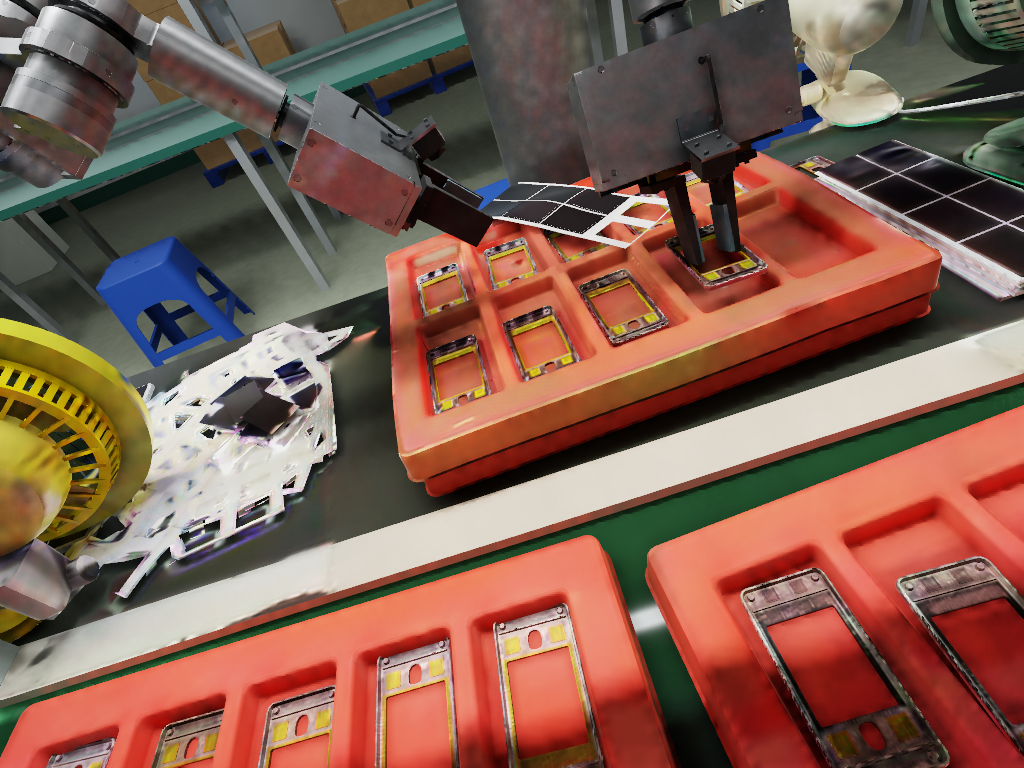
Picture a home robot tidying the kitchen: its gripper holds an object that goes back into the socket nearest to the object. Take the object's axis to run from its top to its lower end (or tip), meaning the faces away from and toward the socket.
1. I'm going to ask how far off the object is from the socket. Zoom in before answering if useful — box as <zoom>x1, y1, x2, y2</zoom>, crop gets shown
<zoom>580, 160, 830, 410</zoom>
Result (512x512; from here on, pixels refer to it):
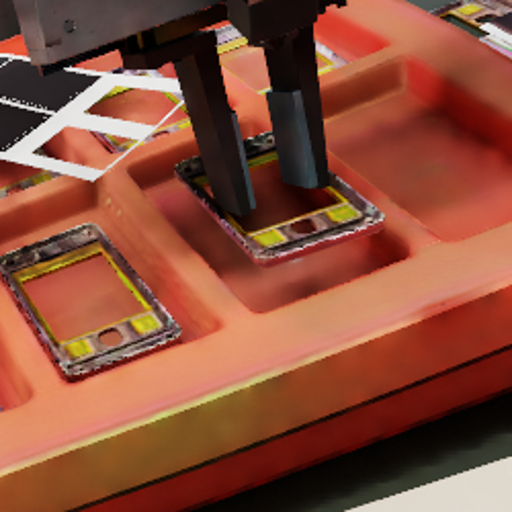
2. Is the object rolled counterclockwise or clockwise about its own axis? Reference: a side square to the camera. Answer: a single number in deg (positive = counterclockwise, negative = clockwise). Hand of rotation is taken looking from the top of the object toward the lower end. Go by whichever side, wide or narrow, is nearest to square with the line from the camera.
21
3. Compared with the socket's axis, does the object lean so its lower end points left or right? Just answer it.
right
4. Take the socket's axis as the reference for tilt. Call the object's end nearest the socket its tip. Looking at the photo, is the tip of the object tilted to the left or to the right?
To the right.
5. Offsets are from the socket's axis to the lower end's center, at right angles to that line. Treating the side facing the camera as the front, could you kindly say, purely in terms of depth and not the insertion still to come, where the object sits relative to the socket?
In front of it
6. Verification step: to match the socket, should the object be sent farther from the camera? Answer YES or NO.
YES
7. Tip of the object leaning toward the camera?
Yes
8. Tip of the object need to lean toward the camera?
No
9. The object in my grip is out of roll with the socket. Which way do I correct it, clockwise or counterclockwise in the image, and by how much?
Counterclockwise, by 5°.
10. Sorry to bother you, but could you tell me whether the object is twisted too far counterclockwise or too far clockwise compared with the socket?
Clockwise
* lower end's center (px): [271, 199]
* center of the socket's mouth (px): [253, 205]
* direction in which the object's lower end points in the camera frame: [0.30, 0.74, 0.60]
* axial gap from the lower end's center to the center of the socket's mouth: 6.0 mm
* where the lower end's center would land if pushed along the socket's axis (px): [271, 212]
